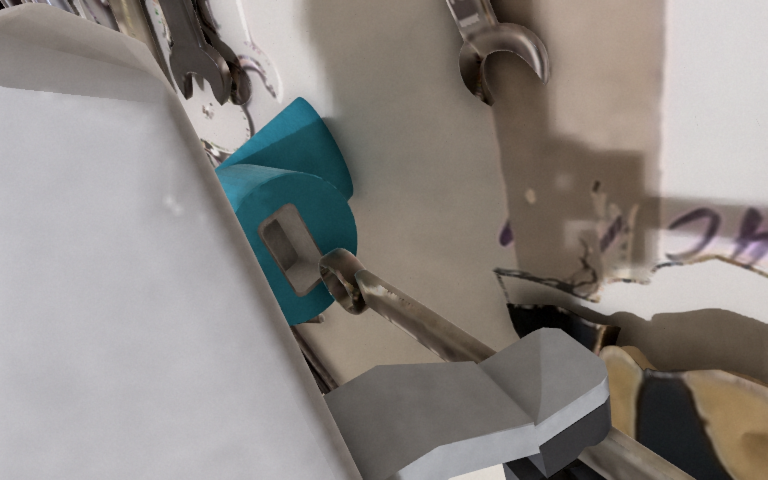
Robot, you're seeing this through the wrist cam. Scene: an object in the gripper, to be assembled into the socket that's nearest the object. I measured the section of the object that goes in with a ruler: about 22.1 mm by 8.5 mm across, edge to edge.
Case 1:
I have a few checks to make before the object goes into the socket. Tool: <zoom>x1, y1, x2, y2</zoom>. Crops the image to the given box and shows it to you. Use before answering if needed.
<zoom>150, 50, 510, 410</zoom>
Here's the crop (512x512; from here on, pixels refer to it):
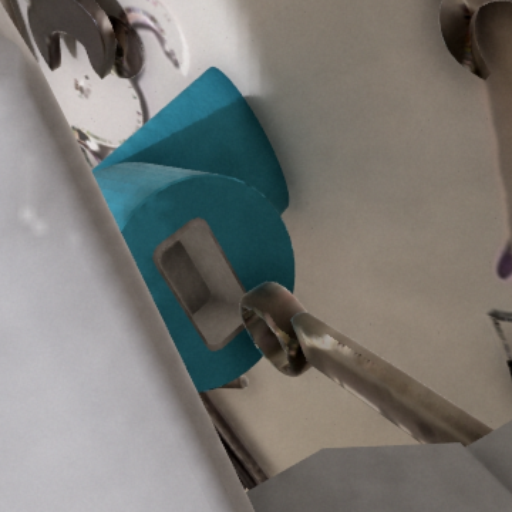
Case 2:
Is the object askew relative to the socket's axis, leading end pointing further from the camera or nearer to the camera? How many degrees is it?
Further, 0.4°
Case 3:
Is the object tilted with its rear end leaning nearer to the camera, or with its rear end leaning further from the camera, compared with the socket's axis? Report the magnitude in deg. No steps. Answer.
Nearer, 0.4°
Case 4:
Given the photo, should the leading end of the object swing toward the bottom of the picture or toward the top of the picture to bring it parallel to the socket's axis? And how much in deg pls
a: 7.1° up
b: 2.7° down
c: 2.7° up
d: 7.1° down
d
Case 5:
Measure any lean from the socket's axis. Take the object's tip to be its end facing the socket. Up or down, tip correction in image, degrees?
Down 7.1°
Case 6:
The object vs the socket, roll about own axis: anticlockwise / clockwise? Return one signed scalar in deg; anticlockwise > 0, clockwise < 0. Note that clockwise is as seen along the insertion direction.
-4.2
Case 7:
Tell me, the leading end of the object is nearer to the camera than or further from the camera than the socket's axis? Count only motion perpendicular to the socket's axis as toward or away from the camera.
Further
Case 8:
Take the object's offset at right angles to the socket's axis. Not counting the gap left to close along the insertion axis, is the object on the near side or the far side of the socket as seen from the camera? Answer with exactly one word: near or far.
far
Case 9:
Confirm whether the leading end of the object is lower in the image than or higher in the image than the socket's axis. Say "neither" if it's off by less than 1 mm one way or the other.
Lower
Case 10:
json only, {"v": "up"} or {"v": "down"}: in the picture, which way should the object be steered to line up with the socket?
{"v": "up"}
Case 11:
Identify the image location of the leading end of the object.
(255,314)
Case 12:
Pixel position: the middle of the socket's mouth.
(206,285)
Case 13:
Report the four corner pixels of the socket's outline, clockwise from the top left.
(153,256), (201,219), (255,312), (212,350)
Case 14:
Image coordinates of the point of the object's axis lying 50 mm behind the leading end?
(389,399)
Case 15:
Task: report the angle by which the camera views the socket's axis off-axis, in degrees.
32.7°
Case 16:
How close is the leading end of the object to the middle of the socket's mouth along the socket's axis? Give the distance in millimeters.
2.3 mm
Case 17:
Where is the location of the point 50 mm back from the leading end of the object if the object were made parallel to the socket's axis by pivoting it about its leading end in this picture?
(403,369)
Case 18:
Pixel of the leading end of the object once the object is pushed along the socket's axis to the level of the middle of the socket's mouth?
(250,312)
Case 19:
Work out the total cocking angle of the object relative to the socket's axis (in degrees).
7.2°
